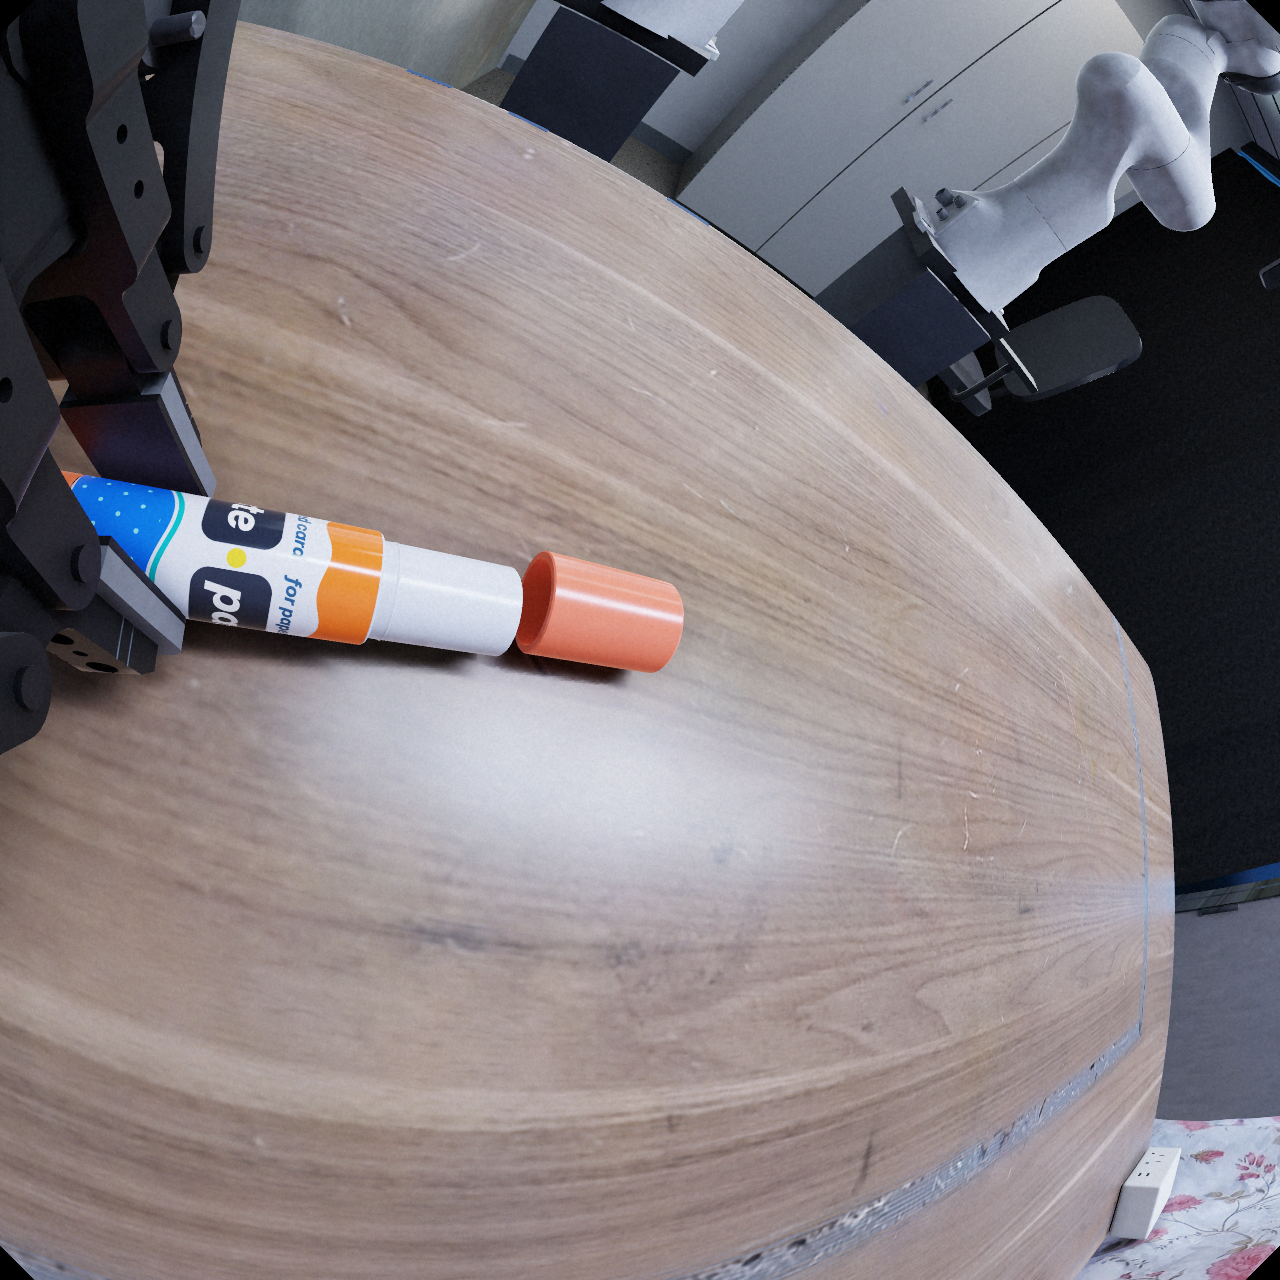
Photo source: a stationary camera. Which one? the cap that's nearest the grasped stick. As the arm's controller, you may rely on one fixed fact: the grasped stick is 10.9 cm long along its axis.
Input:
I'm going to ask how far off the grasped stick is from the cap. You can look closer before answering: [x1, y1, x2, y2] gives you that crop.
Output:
[120, 320, 650, 850]
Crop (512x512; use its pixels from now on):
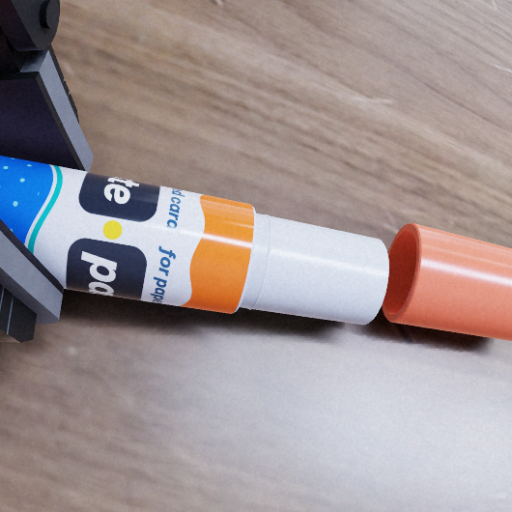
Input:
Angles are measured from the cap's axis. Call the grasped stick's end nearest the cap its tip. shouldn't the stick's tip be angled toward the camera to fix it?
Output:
yes
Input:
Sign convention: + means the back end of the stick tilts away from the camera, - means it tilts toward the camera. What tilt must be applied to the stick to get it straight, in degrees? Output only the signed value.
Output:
+6
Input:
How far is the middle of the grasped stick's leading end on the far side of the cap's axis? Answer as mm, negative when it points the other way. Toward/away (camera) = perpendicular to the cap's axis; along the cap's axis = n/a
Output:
-3.1
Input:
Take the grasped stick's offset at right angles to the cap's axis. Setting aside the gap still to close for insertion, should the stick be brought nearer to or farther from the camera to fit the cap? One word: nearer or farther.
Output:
farther
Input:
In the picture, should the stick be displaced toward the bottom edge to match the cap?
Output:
No
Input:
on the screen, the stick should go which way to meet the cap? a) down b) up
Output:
b
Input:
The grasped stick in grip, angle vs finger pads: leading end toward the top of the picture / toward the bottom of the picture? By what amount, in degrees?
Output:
0°
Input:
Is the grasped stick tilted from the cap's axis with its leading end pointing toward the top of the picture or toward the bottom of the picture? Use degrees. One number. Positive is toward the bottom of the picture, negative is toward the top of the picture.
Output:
-1
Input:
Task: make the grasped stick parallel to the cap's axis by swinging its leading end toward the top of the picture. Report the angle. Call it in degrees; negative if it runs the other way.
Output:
-1
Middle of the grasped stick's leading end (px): [369, 281]
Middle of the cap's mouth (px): [398, 271]
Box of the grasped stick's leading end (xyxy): [352, 239, 389, 324]
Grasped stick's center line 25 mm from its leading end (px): [269, 263]
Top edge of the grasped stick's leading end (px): [378, 238]
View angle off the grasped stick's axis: 67°
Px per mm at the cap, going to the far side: 1.4
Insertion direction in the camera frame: [0.84, 0.16, 0.51]
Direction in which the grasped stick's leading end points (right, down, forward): [0.79, 0.14, 0.60]
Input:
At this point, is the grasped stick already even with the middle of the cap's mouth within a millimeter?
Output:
No
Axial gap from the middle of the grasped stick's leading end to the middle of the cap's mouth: 7.9 mm
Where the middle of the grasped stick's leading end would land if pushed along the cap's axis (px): [400, 287]
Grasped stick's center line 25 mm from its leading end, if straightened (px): [267, 261]
